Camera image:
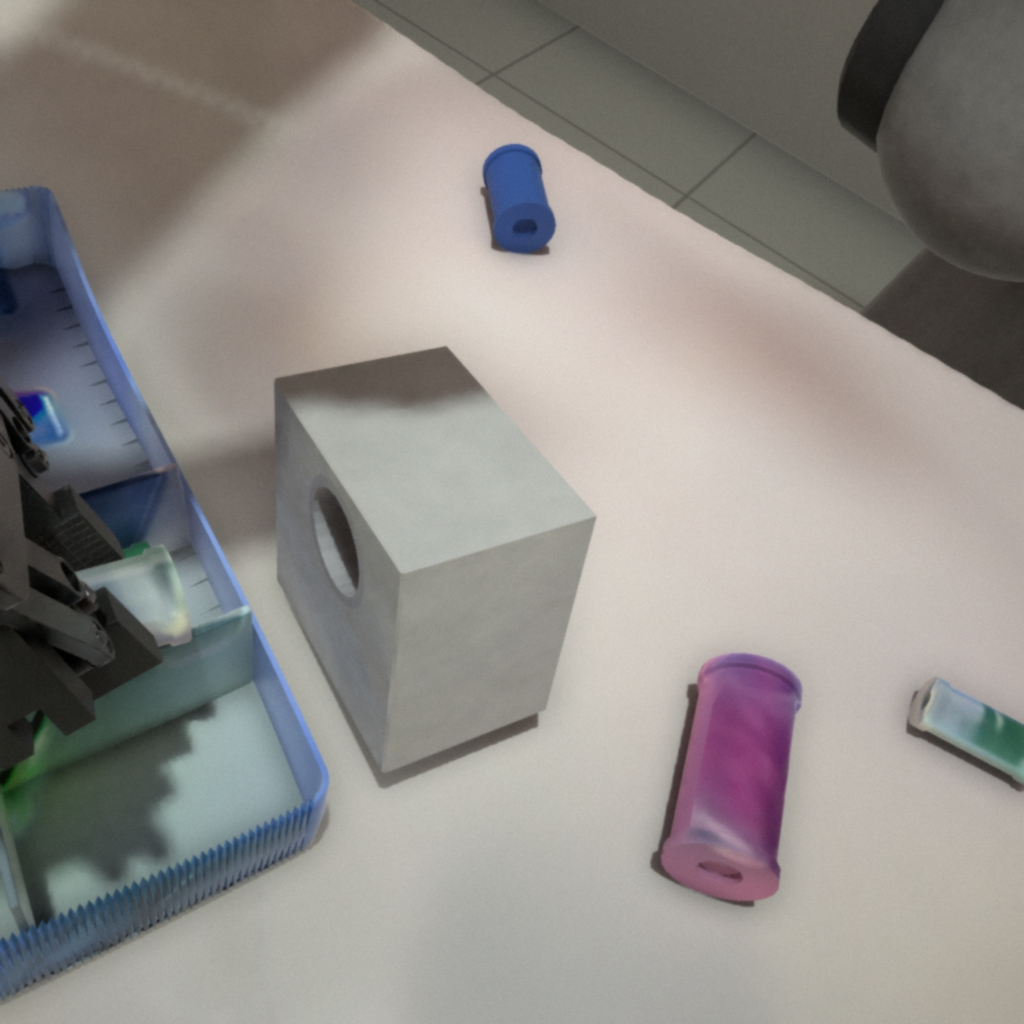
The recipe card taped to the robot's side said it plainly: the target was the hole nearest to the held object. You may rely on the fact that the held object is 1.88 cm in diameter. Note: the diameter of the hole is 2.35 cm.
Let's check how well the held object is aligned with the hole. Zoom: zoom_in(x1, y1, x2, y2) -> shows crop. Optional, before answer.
zoom_in(100, 380, 440, 720)
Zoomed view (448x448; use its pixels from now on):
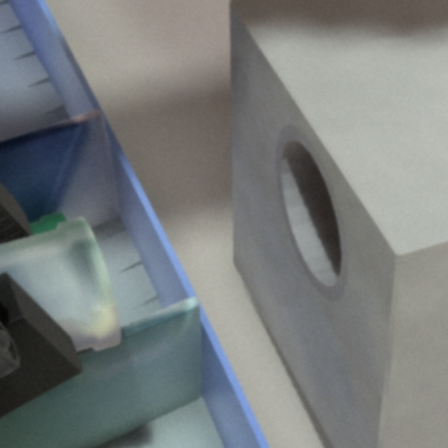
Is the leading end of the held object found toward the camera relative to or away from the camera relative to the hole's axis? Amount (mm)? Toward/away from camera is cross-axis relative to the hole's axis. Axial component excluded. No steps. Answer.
Toward, 3.6 mm
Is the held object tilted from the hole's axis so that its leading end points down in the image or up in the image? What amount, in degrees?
Up, 1°
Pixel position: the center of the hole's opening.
[310, 213]
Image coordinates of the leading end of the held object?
[99, 280]
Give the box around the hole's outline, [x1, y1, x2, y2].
[281, 139, 341, 286]
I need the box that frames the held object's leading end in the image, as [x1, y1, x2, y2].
[78, 216, 120, 344]
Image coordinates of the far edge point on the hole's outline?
[289, 219]
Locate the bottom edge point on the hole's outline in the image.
[330, 286]
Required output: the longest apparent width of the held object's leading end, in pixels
133 px
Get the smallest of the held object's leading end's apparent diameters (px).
20 px
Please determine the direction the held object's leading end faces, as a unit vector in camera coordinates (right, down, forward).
[0.85, -0.25, 0.45]
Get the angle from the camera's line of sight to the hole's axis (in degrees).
73°
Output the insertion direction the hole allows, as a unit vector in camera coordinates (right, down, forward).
[0.85, -0.24, 0.46]
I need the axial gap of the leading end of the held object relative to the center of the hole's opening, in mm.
33.6 mm
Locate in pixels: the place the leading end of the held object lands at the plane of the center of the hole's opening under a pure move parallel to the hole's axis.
[319, 219]
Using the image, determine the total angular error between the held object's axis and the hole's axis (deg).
1°
